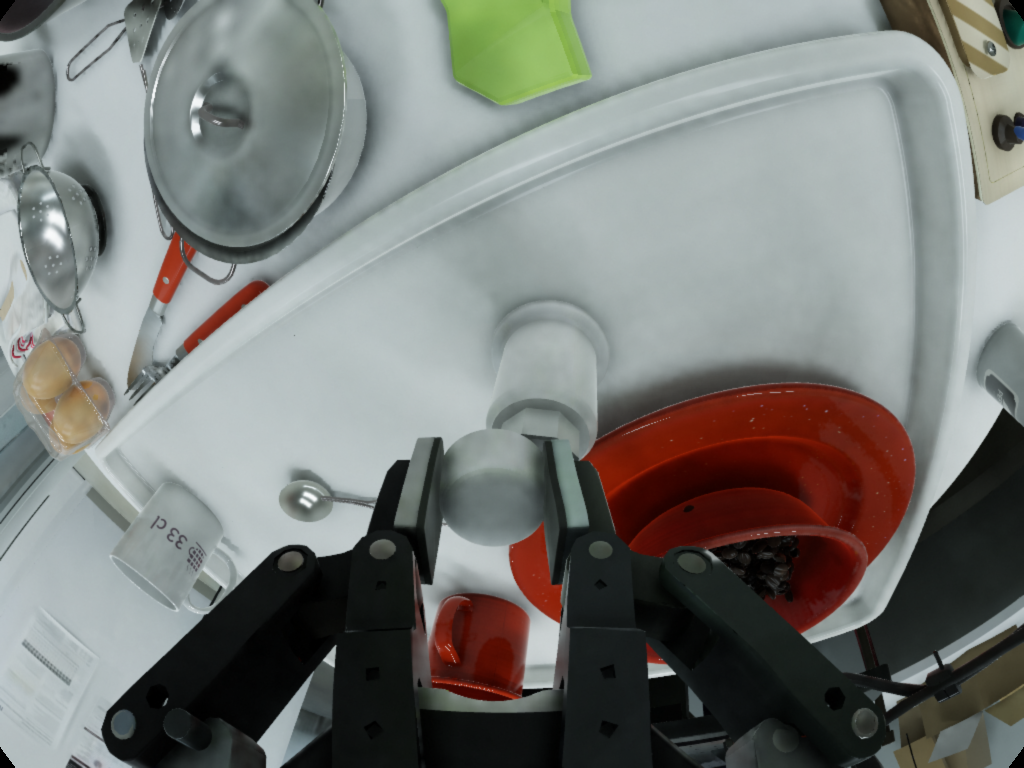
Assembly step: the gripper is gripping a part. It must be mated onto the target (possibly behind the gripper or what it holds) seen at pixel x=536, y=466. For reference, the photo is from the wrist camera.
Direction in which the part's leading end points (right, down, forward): [-0.03, -0.36, 0.93]
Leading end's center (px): (494, 476)
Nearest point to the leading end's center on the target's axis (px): (534, 480)
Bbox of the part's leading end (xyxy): [439, 428, 548, 518]

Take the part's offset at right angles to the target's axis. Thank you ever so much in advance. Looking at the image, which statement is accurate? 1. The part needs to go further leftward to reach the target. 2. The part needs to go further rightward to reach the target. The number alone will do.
2

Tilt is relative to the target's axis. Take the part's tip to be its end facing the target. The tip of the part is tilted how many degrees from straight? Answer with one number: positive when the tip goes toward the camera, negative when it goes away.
-14°
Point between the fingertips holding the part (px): (494, 461)

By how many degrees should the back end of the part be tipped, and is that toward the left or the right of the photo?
8°, toward the left.

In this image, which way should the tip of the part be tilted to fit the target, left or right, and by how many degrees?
Right, 8 degrees
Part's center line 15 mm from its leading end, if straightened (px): (485, 516)
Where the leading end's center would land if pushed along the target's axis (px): (497, 462)
